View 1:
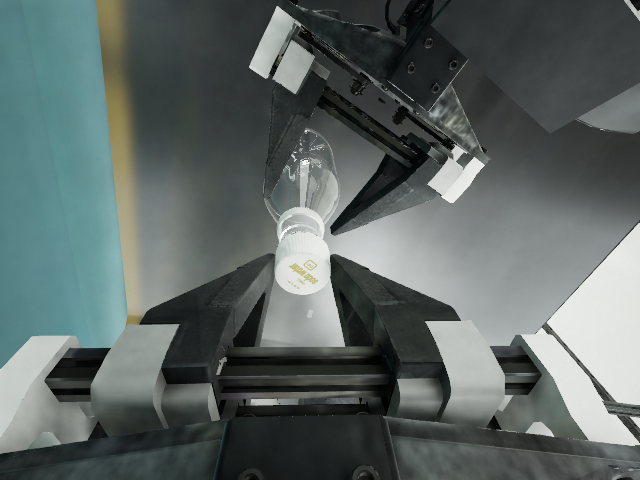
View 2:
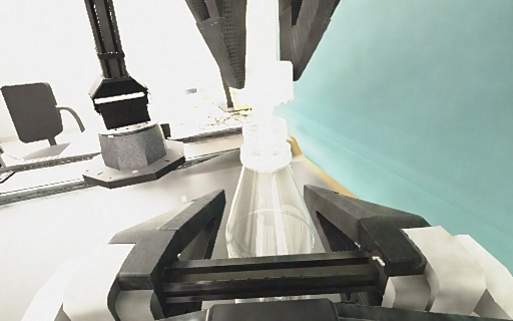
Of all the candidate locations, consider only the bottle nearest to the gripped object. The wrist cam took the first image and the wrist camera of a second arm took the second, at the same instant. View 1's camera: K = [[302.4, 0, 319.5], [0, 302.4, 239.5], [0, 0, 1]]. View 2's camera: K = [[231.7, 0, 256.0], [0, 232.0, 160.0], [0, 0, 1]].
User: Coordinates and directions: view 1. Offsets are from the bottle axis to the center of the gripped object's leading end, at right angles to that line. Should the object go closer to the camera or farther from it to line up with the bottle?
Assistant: Farther
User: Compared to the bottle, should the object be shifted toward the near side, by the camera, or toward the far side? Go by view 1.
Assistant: Toward the far side, 4.3 mm.
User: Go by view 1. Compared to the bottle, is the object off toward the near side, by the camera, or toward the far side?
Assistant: Toward the near side, 4.3 mm.
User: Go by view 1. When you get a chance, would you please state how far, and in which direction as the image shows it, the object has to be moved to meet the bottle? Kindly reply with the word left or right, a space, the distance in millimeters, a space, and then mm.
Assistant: left 1.7 mm
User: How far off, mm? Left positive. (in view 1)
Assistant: -1.7 mm
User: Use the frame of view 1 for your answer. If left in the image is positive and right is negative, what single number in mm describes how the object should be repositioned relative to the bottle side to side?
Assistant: +1.7 mm
